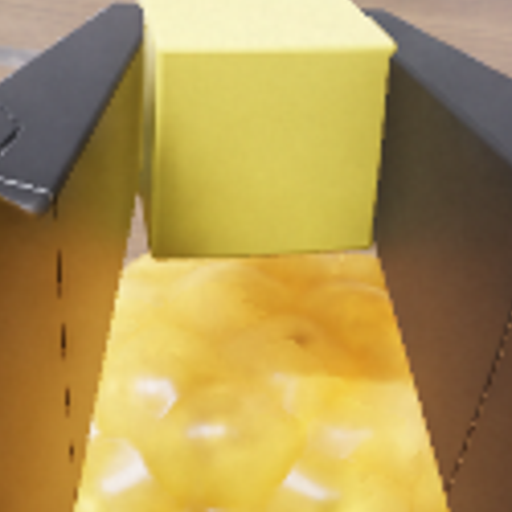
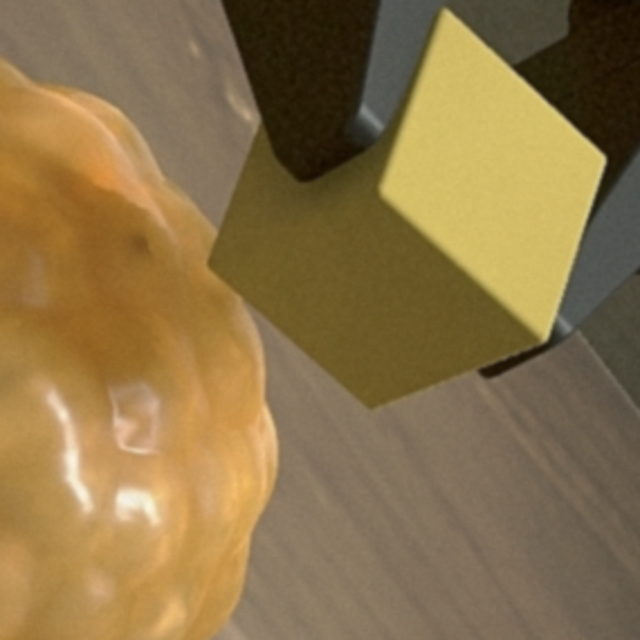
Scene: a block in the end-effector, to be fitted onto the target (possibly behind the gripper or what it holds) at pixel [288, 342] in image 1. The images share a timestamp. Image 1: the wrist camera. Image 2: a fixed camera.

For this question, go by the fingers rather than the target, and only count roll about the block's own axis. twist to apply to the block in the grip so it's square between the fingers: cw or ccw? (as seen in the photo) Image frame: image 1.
cw
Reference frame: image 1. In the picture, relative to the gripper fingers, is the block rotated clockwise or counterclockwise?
It's rotated counterclockwise.
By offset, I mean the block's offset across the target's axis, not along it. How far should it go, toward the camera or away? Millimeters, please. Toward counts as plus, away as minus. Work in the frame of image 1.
+3.2 mm
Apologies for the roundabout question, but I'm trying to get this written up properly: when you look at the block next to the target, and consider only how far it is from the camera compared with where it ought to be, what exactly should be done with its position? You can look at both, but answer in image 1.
Move it closer to the camera
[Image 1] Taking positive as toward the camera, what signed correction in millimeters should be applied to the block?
+3.2 mm
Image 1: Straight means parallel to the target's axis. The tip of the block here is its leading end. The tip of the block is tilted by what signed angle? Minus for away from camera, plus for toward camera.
+7°
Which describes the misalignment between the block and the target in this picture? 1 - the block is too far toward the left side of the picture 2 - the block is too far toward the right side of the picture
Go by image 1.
1
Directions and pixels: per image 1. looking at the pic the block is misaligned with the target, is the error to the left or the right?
to the left
